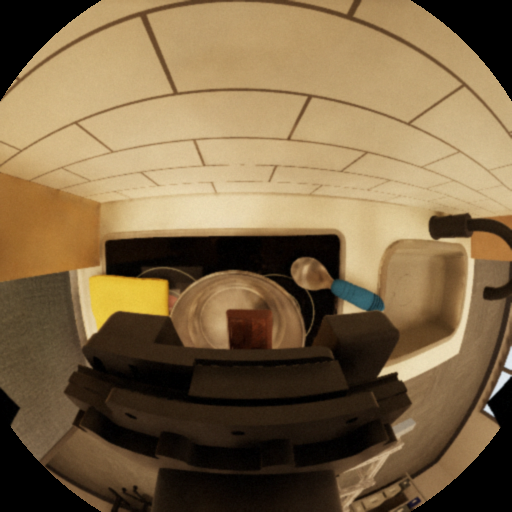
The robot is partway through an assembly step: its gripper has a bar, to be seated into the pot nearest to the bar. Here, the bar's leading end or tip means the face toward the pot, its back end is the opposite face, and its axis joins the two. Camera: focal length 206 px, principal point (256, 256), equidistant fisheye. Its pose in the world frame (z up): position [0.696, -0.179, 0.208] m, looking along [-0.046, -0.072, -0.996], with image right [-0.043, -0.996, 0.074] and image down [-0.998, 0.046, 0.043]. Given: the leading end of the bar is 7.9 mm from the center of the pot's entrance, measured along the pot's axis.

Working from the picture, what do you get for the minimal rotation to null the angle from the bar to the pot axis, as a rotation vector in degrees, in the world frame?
[8, 2, 0]
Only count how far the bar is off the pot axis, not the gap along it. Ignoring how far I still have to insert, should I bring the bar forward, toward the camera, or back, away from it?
I should bring it forward.
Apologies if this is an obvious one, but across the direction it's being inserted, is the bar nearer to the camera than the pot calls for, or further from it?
further
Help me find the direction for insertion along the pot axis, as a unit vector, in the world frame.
[0.00, 0.00, -1.00]
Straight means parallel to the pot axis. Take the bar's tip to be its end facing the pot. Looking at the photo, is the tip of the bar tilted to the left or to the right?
To the right.
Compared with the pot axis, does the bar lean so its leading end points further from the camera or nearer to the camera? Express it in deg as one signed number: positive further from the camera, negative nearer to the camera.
-2
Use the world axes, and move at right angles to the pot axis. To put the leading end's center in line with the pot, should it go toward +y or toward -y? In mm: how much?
+y, 11.1 mm
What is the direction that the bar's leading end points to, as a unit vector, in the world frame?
[0.03, -0.15, -0.99]
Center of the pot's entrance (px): (236, 342)
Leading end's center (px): (250, 350)
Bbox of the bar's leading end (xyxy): [226, 308, 272, 383]
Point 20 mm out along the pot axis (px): (235, 354)
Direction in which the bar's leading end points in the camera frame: [0.07, -0.08, 0.99]
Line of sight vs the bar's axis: 31 deg
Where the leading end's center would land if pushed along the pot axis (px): (249, 345)
